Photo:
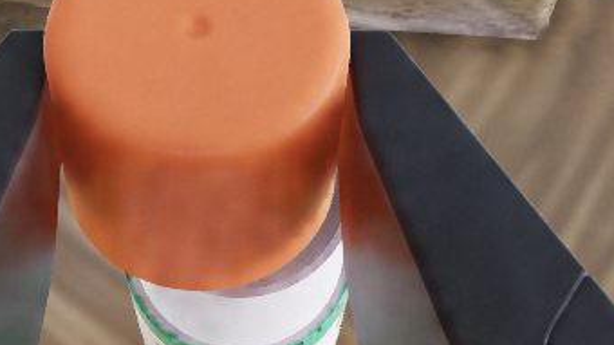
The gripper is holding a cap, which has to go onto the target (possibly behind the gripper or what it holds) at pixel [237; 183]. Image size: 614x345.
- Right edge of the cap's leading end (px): x=334, y=164
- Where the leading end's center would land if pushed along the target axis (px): x=200, y=179
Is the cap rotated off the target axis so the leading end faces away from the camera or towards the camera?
Towards
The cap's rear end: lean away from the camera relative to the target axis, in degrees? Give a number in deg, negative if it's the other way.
+9
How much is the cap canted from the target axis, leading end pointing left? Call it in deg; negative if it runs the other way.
+1
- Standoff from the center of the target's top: 3.0 mm
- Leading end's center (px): x=199, y=168
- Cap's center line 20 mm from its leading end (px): x=196, y=47
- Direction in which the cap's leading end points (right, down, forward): [0.03, 0.60, 0.80]
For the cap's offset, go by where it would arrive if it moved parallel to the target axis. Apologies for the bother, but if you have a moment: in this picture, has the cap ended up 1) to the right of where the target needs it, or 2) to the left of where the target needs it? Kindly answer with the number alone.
2
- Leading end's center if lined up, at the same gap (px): x=237, y=172
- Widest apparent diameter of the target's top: 235 px
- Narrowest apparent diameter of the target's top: 220 px
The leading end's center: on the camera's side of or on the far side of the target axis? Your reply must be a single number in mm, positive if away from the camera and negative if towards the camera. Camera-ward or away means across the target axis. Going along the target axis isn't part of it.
+0.6
